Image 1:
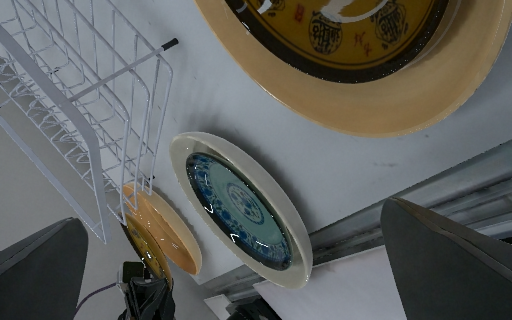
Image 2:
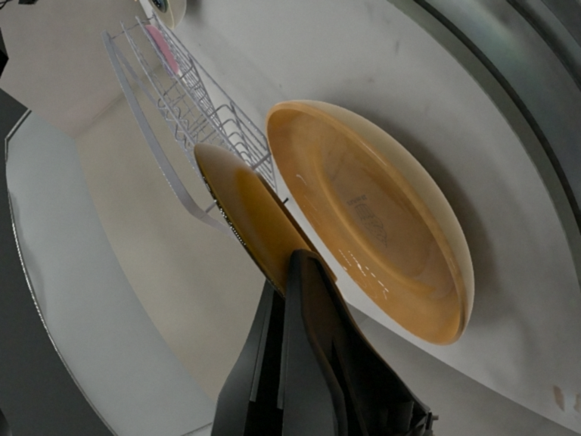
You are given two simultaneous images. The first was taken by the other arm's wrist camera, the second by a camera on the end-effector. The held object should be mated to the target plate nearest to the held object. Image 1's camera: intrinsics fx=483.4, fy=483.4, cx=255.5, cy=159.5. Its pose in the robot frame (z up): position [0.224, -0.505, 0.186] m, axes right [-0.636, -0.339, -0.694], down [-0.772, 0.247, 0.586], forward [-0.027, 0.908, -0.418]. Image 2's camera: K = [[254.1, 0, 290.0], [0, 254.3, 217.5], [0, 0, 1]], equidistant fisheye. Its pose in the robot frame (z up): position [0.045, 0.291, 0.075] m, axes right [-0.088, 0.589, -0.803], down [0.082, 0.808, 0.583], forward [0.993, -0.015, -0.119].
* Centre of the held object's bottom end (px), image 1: (153, 244)
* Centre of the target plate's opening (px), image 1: (158, 231)
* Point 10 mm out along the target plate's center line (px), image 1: (153, 235)
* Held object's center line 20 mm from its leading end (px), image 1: (143, 252)
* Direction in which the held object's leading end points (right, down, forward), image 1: [0.76, -0.49, 0.42]
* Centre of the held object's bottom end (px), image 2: (298, 225)
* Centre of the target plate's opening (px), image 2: (348, 237)
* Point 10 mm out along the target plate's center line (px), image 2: (337, 245)
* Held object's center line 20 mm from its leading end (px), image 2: (272, 244)
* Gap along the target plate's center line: 24.8 mm
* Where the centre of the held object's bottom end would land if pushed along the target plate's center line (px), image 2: (329, 202)
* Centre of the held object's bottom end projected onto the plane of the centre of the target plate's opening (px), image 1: (165, 234)

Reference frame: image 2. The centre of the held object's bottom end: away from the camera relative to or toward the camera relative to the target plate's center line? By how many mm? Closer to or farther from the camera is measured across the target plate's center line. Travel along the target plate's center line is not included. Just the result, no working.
Toward, 15.1 mm

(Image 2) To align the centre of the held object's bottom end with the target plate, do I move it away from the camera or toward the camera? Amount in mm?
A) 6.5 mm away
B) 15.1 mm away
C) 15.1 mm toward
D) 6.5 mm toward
B

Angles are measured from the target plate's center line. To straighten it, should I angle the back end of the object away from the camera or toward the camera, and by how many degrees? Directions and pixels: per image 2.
Toward the camera, 7 degrees
